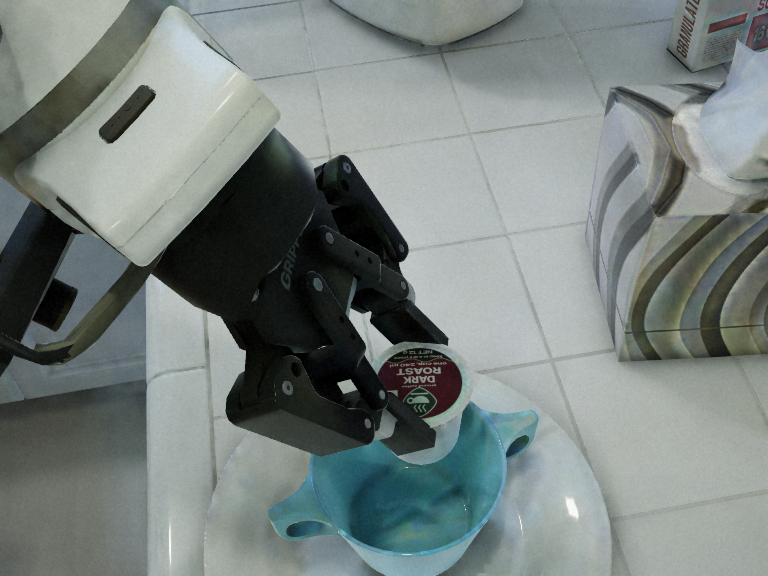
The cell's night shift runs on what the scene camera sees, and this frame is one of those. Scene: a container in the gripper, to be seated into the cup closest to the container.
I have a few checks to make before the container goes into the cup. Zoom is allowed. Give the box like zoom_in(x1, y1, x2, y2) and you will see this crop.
zoom_in(180, 196, 560, 576)
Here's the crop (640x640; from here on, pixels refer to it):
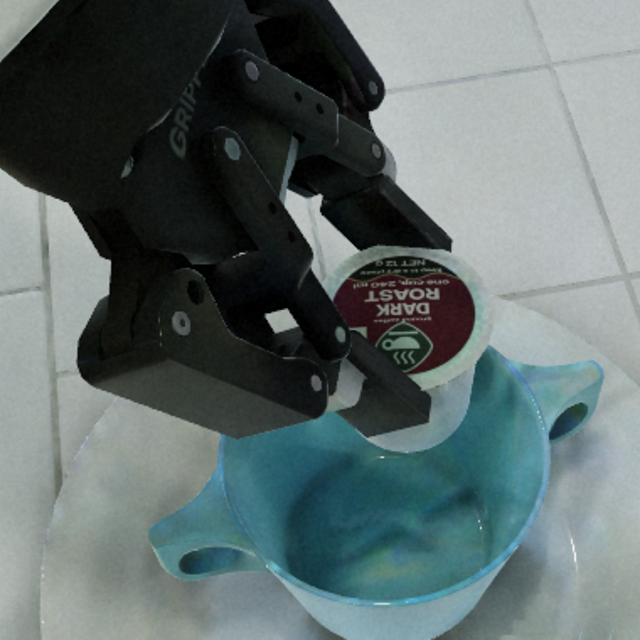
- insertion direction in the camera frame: [0.05, 0.65, 0.76]
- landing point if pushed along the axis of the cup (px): (406, 404)
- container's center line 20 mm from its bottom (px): (404, 365)
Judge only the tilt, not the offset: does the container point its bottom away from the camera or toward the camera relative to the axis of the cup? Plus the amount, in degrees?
1° toward
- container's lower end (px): (406, 403)
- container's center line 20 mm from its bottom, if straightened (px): (405, 366)
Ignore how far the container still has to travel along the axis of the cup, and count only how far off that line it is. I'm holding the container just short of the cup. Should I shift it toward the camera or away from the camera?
I should shift it toward the camera.
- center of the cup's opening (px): (383, 448)
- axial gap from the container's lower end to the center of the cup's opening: 0.8 mm
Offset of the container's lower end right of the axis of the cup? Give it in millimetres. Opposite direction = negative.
7.6
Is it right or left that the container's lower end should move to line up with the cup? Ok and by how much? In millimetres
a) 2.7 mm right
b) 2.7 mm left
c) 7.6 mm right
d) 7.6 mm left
d
